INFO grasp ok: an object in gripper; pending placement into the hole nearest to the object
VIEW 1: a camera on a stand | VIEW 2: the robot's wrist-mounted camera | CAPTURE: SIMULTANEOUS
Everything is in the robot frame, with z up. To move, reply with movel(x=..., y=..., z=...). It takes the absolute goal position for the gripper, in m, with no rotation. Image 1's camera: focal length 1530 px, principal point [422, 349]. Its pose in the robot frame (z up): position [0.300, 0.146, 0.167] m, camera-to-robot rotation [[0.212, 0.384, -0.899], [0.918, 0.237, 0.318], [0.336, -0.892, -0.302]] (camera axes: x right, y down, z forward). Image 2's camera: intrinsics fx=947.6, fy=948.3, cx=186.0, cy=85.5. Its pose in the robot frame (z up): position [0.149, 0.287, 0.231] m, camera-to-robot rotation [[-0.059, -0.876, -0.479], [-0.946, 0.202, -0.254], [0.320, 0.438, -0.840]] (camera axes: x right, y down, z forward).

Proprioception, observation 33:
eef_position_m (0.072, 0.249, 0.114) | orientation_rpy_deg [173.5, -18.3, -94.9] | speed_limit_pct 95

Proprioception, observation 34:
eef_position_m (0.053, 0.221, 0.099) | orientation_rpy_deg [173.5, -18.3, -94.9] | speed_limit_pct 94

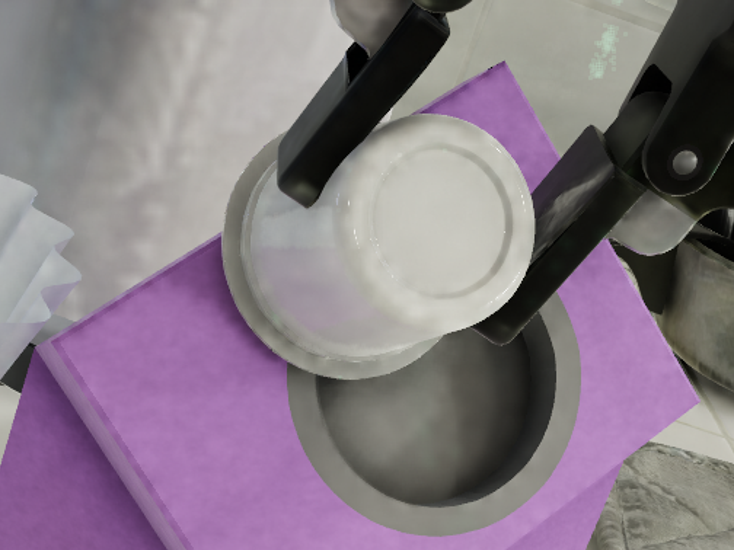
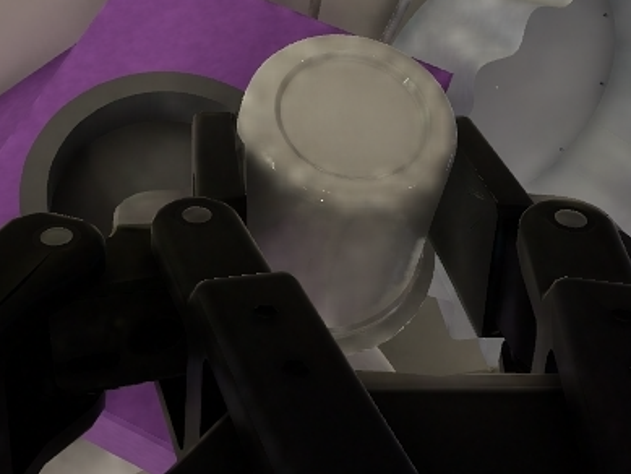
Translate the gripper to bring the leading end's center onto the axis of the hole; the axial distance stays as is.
movel(x=0.061, y=0.245, z=0.081)
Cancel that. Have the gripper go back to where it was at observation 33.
movel(x=0.072, y=0.249, z=0.114)
